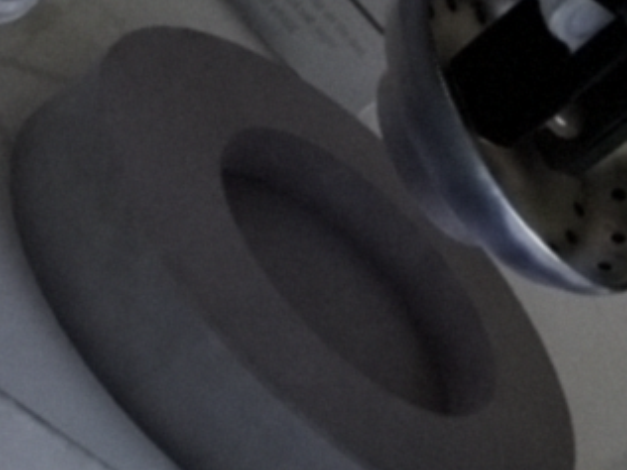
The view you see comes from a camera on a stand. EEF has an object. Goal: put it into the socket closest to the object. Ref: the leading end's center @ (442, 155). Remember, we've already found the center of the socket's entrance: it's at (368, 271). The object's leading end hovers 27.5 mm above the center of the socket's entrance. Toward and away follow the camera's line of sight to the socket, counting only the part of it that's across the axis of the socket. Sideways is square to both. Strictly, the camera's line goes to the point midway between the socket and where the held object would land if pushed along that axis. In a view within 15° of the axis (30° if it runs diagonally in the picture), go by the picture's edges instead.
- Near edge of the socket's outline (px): (306, 324)
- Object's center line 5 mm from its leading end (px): (463, 145)
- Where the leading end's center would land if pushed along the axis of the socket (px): (341, 236)
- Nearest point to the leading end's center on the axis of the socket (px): (469, 190)
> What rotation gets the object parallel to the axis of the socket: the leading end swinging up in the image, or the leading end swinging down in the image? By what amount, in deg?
Down, 12 deg
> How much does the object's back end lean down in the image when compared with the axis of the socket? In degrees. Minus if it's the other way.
12
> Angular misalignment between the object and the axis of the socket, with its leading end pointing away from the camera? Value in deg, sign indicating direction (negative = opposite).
9
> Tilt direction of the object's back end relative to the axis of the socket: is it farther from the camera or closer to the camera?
Closer
